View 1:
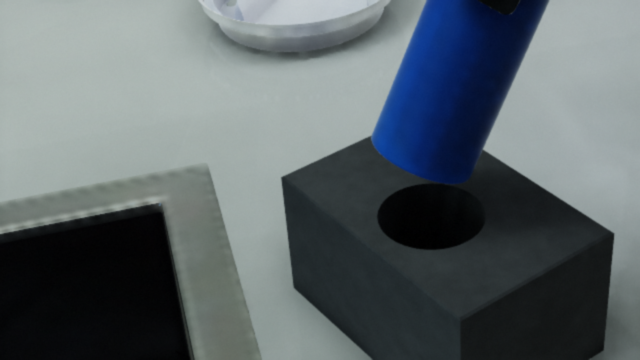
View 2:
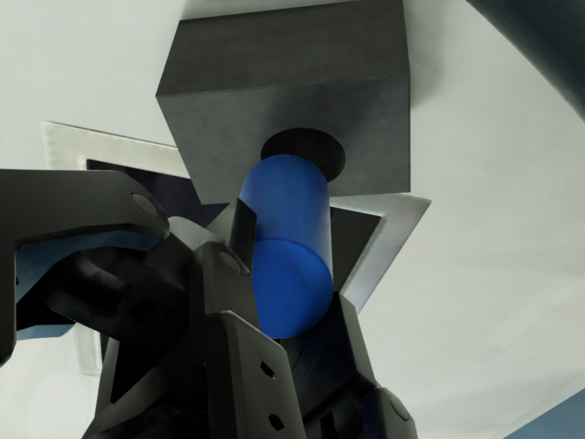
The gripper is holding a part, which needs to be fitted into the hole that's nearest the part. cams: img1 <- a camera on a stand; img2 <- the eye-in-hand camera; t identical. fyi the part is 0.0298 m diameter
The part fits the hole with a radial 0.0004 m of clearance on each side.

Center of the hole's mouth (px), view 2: (302, 159)
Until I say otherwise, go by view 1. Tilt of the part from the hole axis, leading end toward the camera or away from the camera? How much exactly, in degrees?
12 deg toward
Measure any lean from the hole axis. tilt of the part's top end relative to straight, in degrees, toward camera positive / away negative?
-12°
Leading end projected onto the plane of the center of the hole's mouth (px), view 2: (288, 159)
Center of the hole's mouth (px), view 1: (431, 215)
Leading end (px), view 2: (285, 195)
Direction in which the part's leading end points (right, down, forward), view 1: [-0.34, 0.85, 0.40]
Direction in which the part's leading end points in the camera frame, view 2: [0.03, -0.43, 0.90]
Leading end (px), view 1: (420, 156)
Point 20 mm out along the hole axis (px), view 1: (429, 157)
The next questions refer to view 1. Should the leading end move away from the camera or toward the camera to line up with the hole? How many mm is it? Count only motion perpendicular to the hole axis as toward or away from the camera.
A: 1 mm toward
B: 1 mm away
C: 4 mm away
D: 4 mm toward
D
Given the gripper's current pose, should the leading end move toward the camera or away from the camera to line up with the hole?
Toward
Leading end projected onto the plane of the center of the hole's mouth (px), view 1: (421, 206)
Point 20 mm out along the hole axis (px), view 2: (300, 201)
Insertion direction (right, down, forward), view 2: [0.06, -0.78, 0.62]
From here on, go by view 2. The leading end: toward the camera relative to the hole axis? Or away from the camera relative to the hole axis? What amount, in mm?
0 mm
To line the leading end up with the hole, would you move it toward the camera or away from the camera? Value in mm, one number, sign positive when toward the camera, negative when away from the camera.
0
